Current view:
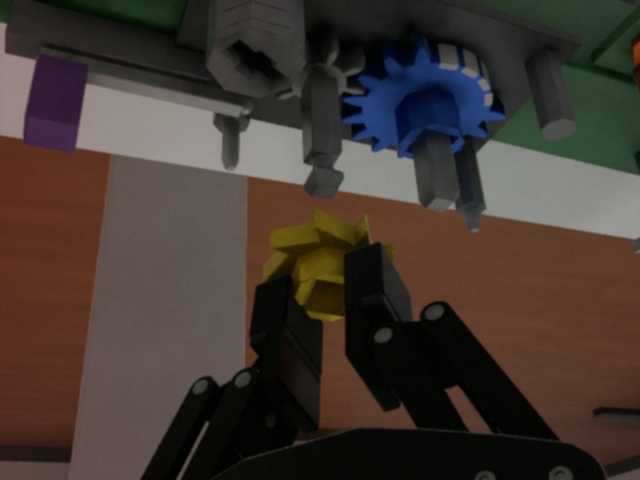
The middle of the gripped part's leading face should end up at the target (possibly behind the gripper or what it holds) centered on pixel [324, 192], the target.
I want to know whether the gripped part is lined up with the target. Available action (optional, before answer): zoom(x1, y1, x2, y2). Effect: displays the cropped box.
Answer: zoom(220, 160, 450, 390)
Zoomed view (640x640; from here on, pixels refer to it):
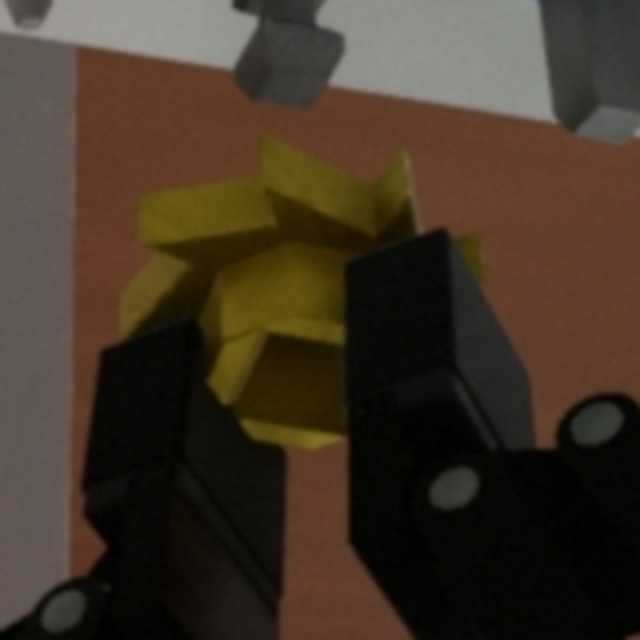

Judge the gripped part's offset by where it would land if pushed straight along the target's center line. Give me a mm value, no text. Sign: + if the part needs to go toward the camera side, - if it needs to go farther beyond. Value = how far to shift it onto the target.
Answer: 5

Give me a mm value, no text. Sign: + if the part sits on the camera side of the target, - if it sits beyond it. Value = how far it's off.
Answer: -5

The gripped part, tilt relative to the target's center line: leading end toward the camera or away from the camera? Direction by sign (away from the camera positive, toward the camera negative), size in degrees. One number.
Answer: 15

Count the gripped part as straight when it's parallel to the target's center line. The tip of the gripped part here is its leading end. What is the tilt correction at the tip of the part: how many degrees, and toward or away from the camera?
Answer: 15° toward the camera

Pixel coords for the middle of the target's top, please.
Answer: [290, 90]

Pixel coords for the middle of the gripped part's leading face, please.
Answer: [298, 260]

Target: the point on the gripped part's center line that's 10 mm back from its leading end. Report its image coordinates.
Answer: [303, 348]

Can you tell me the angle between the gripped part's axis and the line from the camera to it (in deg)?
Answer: 46°

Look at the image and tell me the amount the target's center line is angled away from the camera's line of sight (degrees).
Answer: 57°

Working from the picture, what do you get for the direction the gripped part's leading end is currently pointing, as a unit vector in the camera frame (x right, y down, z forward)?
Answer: [-0.03, -0.71, 0.70]

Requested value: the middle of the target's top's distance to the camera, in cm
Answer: 17.2 cm

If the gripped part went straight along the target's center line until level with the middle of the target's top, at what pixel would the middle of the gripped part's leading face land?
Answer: [291, 119]

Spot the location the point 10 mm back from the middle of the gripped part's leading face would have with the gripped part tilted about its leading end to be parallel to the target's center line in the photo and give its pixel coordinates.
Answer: [303, 365]
